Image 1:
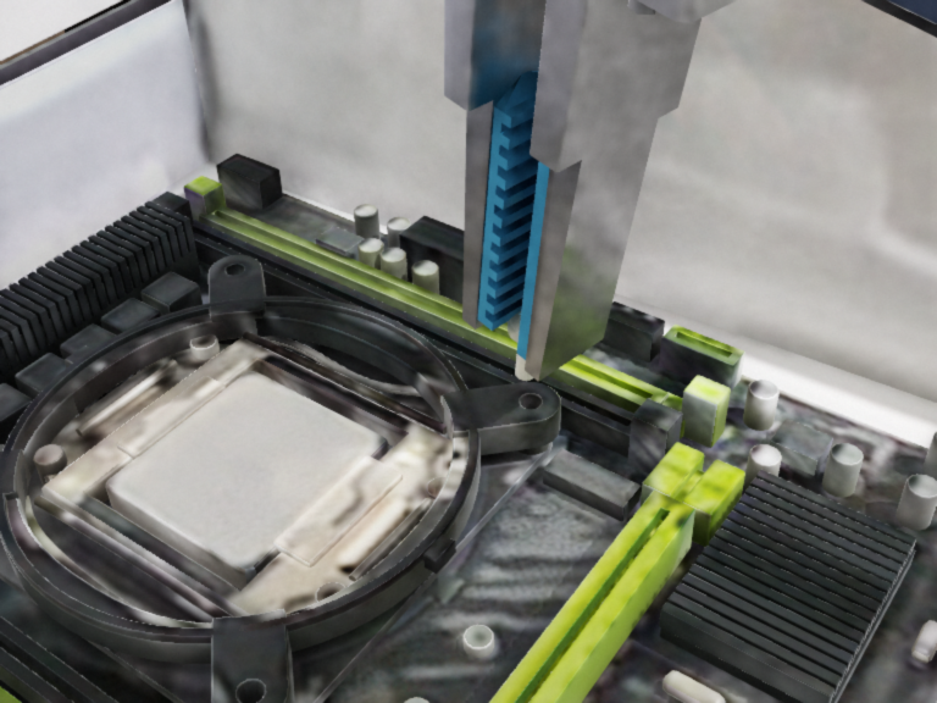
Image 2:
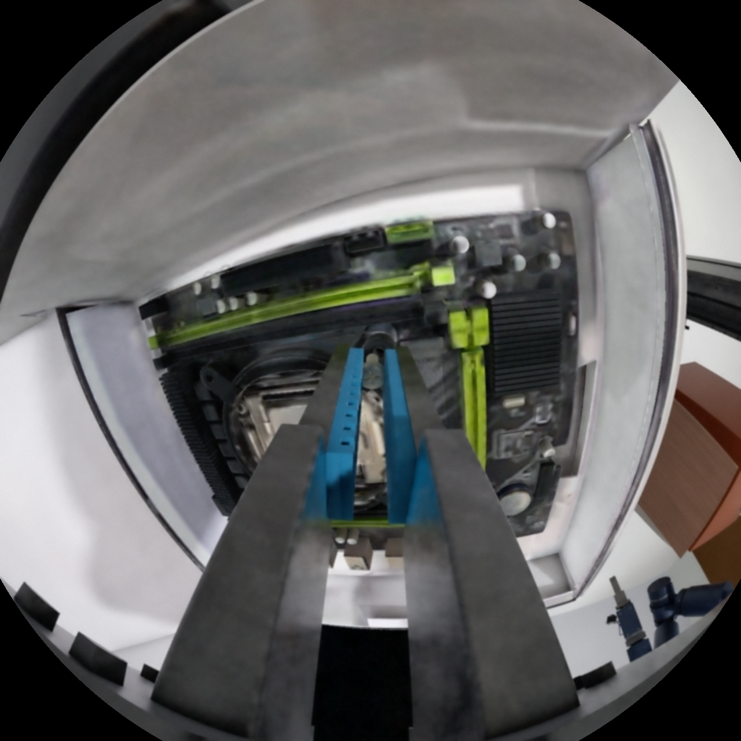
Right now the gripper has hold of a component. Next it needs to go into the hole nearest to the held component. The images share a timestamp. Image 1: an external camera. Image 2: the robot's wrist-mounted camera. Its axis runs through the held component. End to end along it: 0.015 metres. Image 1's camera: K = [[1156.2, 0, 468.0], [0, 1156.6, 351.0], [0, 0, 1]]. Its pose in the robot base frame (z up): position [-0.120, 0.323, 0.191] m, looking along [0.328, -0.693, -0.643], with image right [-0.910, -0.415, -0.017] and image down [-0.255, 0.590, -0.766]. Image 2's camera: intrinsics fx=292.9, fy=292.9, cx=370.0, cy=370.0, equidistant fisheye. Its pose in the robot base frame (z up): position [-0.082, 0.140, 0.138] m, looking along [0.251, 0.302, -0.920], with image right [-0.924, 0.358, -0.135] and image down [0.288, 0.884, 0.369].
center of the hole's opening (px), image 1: (530, 400)
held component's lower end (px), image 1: (525, 374)
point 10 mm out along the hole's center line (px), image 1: (531, 361)
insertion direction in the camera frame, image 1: [0.02, 0.77, 0.64]
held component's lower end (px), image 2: (372, 358)
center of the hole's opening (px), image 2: (378, 353)
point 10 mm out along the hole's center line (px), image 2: (375, 363)
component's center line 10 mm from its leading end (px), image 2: (372, 370)
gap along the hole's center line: 5.8 mm
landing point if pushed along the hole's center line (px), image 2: (374, 353)
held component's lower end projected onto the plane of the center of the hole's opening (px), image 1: (524, 396)

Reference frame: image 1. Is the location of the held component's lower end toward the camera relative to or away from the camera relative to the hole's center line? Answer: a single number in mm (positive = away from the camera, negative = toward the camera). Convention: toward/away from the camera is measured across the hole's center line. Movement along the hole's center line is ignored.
+1.1

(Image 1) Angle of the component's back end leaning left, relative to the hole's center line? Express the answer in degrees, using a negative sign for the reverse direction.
-3

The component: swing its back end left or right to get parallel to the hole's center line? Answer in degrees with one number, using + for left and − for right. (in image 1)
+3
